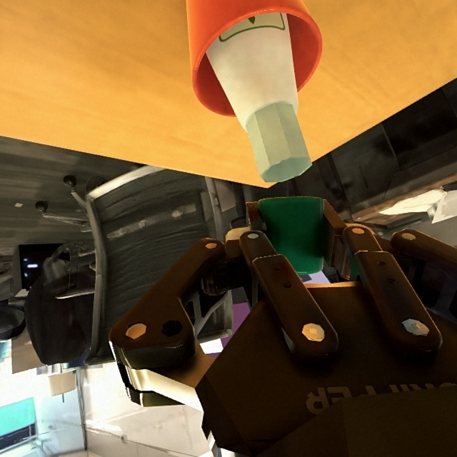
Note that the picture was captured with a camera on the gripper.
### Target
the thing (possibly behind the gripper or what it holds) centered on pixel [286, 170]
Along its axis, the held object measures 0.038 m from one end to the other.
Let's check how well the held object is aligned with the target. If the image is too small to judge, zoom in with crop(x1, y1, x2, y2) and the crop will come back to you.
crop(220, 120, 400, 300)
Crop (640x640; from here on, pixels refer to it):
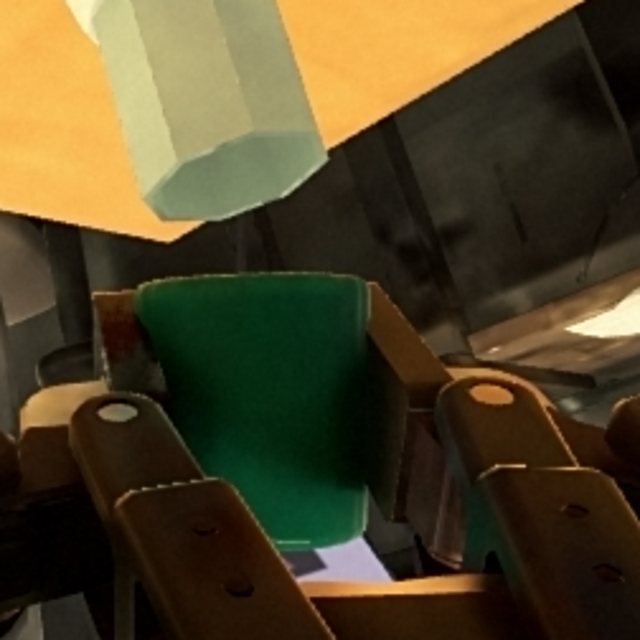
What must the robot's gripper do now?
Tilt the held object's tail end 16° right and 14° toward the camera, pivoting on its leading end. Shift the held object 2.5 mm right and 3.0 mm toward the camera. Then guide it straight on.
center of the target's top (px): [235, 180]
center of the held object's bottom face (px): [249, 281]
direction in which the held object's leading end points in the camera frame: [-0.02, -1.00, -0.03]
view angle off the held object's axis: 86°
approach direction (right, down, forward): [-0.22, -0.94, 0.27]
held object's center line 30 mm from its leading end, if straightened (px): [307, 471]
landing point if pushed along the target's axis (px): [222, 192]
